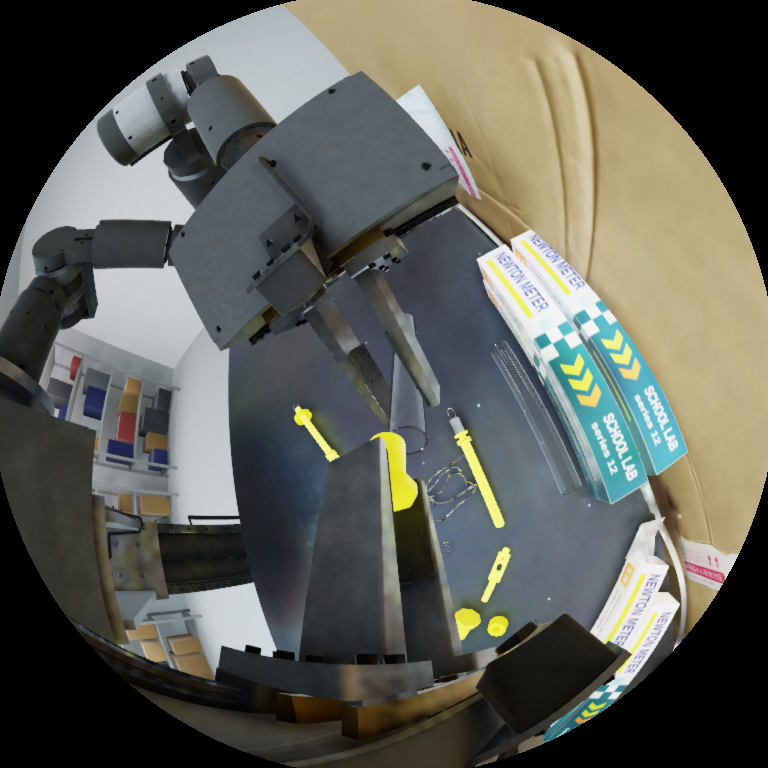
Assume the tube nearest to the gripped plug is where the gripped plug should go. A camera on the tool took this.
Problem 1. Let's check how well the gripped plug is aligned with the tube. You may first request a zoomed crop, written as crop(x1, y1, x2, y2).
crop(310, 370, 450, 510)
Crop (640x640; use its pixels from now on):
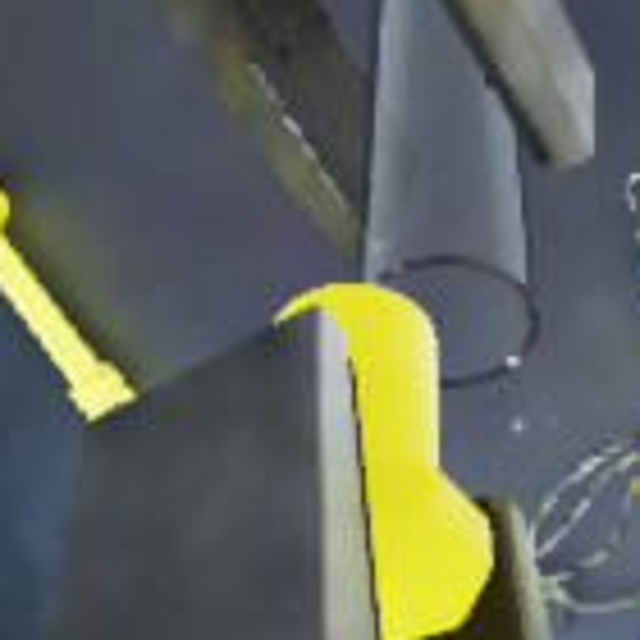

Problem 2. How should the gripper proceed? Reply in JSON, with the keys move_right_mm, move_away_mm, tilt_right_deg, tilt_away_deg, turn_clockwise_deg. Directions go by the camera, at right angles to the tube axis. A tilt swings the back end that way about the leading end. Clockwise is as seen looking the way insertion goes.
{"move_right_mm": 9.0, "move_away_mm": -0.4, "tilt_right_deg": -1, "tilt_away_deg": 0, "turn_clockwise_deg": 0}

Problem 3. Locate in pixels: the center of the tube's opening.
[445, 328]

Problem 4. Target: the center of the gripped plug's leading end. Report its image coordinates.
[353, 338]

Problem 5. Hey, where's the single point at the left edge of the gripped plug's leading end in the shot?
[272, 336]

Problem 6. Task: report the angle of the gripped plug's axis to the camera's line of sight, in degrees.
47

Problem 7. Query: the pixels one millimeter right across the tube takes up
10.1

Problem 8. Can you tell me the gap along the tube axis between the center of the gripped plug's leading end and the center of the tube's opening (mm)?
1

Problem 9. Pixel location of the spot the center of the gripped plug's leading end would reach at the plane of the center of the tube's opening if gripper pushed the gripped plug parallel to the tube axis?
[354, 328]

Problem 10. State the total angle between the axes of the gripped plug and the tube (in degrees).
1
